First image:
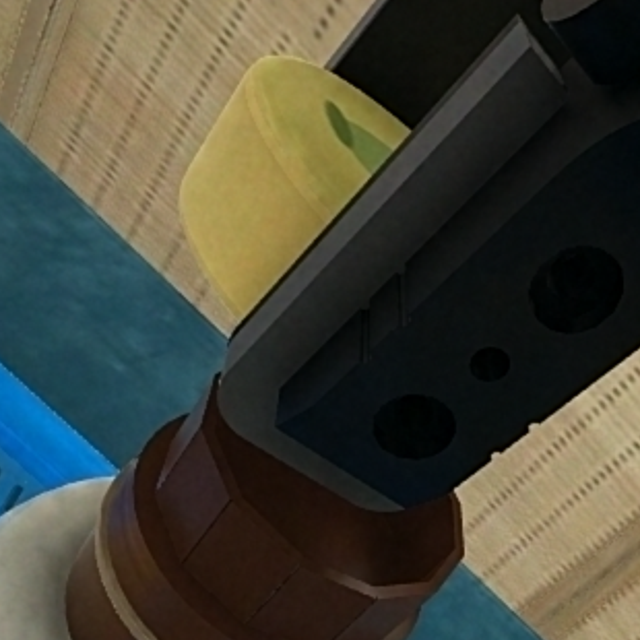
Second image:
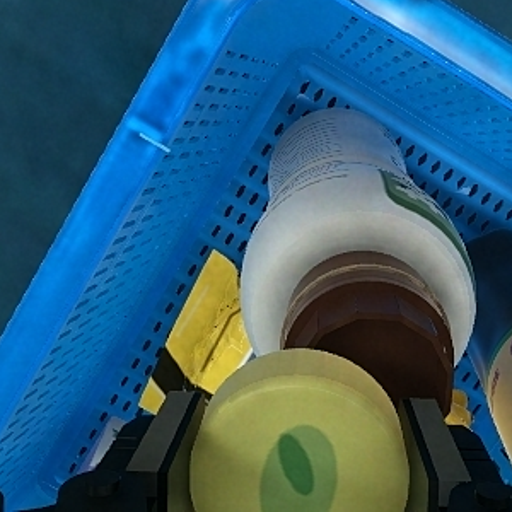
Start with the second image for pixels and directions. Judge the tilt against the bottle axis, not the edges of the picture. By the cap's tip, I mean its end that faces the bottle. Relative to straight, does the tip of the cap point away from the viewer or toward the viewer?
away

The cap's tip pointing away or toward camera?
away

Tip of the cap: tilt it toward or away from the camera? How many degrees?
Toward, 4°

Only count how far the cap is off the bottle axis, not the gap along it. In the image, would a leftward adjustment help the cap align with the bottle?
No

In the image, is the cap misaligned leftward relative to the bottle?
Yes

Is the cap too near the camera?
No

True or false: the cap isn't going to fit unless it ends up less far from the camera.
True

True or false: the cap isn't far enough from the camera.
False
